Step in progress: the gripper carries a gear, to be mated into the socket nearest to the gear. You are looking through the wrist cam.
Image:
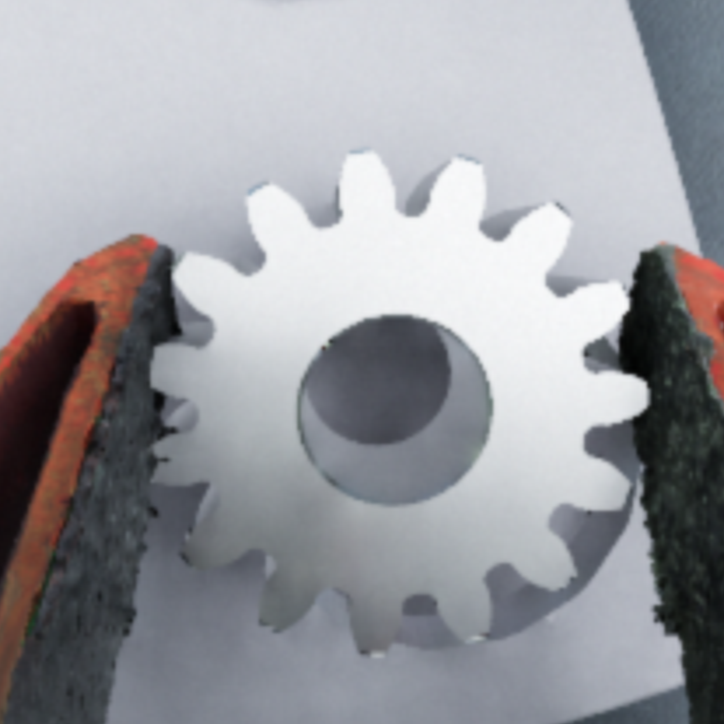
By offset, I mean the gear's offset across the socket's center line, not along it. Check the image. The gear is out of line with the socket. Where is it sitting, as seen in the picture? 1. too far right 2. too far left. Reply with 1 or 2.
2

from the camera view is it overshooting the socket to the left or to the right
to the left

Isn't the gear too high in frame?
Yes

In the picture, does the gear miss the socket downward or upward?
It misses upward in the picture.

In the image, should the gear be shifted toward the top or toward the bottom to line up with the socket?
Toward the bottom

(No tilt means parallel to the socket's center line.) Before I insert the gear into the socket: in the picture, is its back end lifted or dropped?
Dropped

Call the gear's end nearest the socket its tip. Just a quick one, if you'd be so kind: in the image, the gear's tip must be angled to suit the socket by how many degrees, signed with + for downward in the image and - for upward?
+4.5°
